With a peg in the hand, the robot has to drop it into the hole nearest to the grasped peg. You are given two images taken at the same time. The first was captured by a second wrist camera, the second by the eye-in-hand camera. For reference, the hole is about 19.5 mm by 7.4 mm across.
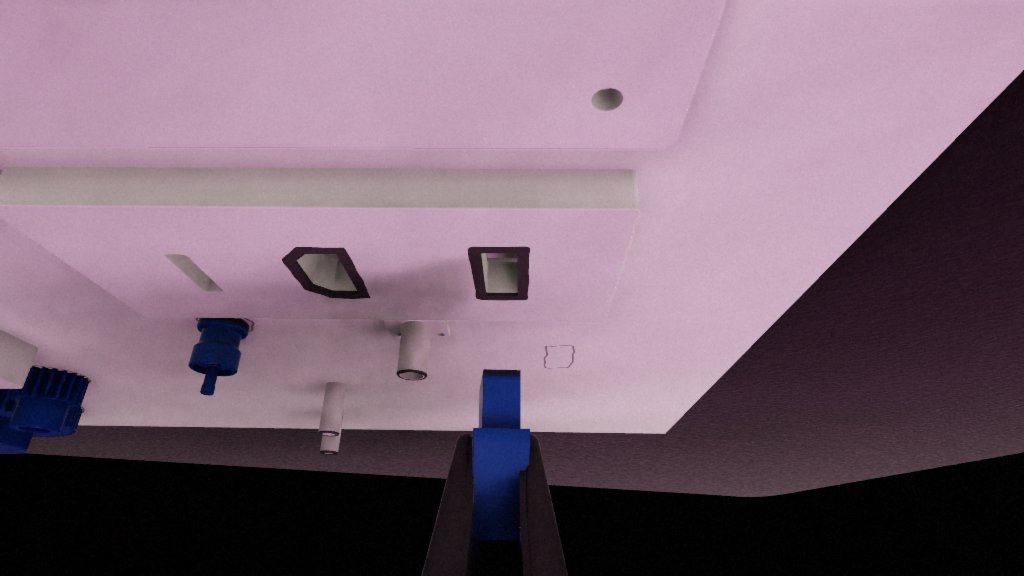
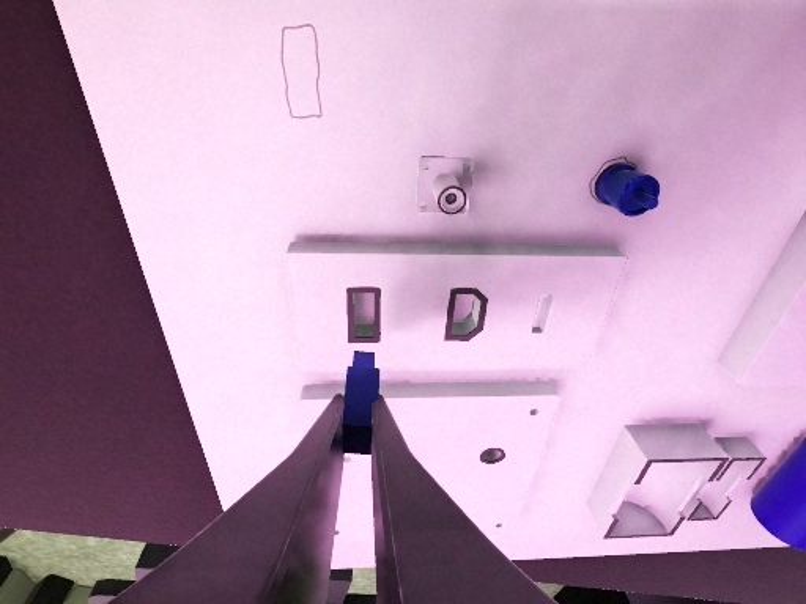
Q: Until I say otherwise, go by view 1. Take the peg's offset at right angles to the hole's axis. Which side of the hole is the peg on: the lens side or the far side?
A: the lens side

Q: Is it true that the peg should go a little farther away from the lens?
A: Yes

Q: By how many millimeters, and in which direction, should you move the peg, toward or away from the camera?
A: 5.9 mm away from the camera

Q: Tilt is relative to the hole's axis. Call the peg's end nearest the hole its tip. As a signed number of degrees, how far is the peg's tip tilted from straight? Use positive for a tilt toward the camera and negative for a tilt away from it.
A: +5°

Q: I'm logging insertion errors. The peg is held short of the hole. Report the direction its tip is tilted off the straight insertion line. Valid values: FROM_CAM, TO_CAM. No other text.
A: TO_CAM
